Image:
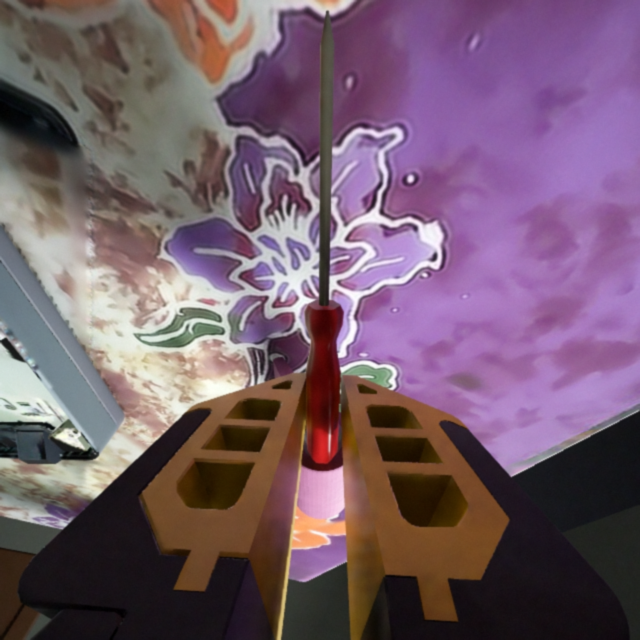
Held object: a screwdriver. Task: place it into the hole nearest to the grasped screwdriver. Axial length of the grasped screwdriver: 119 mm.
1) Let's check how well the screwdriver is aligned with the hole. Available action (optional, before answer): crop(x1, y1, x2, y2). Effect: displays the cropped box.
crop(240, 370, 450, 580)
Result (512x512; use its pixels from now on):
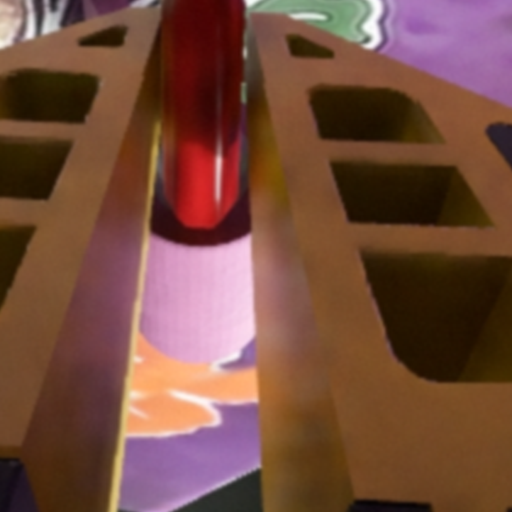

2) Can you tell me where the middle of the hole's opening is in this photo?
(200, 161)

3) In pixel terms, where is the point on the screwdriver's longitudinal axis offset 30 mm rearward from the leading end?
(202, 41)

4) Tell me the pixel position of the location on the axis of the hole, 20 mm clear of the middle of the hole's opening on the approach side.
(202, 80)

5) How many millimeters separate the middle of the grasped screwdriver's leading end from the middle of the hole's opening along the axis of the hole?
3 mm

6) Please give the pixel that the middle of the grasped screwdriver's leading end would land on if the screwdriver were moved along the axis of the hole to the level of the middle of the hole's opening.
(200, 218)

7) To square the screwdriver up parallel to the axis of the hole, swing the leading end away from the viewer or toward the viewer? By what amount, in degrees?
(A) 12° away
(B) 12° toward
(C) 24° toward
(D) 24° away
A

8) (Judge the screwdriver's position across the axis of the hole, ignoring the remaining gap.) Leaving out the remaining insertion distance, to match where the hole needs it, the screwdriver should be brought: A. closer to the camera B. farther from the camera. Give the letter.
B

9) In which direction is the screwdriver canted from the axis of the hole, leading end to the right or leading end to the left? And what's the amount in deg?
0°

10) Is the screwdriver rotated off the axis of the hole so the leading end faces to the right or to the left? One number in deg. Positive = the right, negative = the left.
0
